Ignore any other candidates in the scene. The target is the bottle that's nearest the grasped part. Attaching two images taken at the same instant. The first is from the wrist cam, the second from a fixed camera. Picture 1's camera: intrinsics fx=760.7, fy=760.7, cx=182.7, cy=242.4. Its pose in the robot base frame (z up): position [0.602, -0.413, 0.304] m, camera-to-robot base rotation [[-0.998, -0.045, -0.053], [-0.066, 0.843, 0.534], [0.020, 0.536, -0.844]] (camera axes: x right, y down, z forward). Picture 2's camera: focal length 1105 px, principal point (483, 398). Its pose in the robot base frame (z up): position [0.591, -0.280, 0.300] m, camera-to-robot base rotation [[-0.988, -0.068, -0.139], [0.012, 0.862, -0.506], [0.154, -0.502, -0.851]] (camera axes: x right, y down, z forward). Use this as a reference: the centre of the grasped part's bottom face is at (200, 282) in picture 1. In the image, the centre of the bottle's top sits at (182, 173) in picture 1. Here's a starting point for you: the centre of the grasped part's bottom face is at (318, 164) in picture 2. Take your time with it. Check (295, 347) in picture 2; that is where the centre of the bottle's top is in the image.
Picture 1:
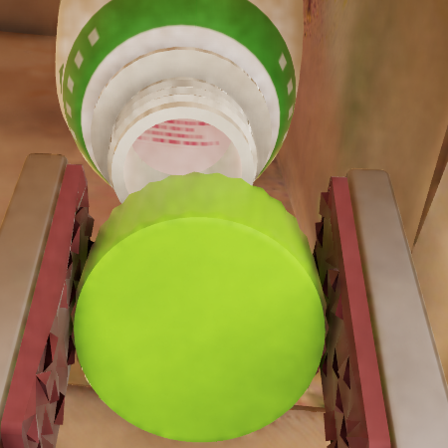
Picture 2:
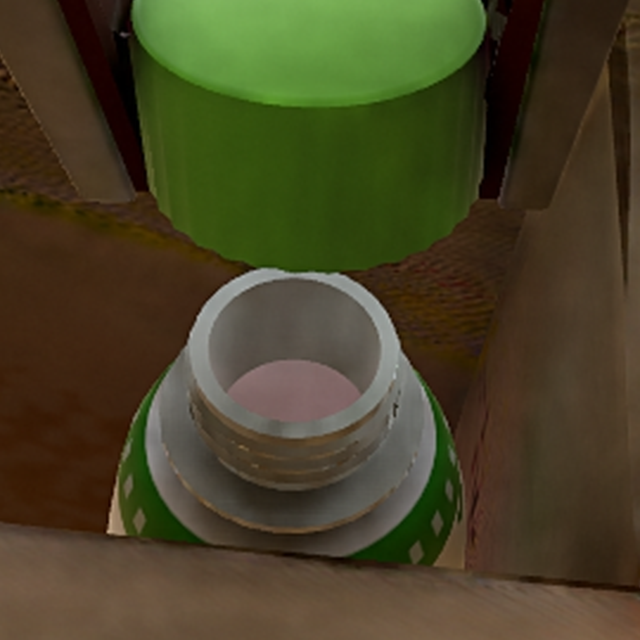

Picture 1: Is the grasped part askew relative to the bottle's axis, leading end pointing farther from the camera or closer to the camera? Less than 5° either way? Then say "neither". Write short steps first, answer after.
Leading end at (200, 282)
10 mm back along its center line: (199, 314)
If it were straight, that would be at (203, 328)
The difference has a component of 13.3 px closer to the camera
At about 6.25 px/mm, that's 13.3 / 6.25 = 2.1 mm
Its rear end leans asin(2.1 / 10) = 12° that way, so its leading end points farther from the camera
So: Farther

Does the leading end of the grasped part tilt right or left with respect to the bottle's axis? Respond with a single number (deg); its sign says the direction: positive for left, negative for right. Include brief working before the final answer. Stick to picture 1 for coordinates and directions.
Leading end at (200, 282)
10 mm back along its center line: (199, 314)
If it were straight, that would be at (203, 328)
The difference has a component of 3.5 px left
At about 7.93 px/mm, that's 3.5 / 7.93 = 0.4 mm
Its rear end leans asin(0.4 / 10) = 2° that way, so its leading end points right
So: -2

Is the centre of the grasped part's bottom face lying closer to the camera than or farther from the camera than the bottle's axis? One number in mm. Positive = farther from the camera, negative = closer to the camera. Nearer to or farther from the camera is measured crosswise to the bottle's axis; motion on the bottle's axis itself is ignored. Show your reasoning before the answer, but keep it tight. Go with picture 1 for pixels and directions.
Picture 1: leading end at (200, 282), bottle at (182, 173)
Picture 2: leading end at (318, 164), bottle at (295, 347)
Let g be the gap along the axis, d the offset away from picture 1's camera, and s the offset to the right in picture 1
s ≈ 1.8 mm
In picture 1 it looks 15.0 mm out along the axis: 0.46 g + 0.89 d - 0.01 s = 15.0
In picture 2 it looks 17.5 mm out along the axis: 0.54 g - 0.84 d + 0.05 s = 17.5
Solving: g = 32.4 mm, d = 0.1 mm
So: 0.1

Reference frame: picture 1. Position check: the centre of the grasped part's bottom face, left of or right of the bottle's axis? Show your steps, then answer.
Leading end at (200, 282), bottle at (182, 173)
Gap along the axis ≈ 32.5 mm
Pushed straight on, it lands at (193, 174)
Its miss has a component of 10.3 px right
Scale that way ≈ 5.76 px/mm
Offset = 10.3 / 5.76 = 1.8 mm
So: Right
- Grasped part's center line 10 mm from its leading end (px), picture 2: (314, 71)
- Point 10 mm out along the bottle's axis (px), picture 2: (296, 299)
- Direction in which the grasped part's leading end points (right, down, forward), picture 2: [-0.08, 0.67, 0.74]
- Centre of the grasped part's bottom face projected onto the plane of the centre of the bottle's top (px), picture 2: (310, 348)
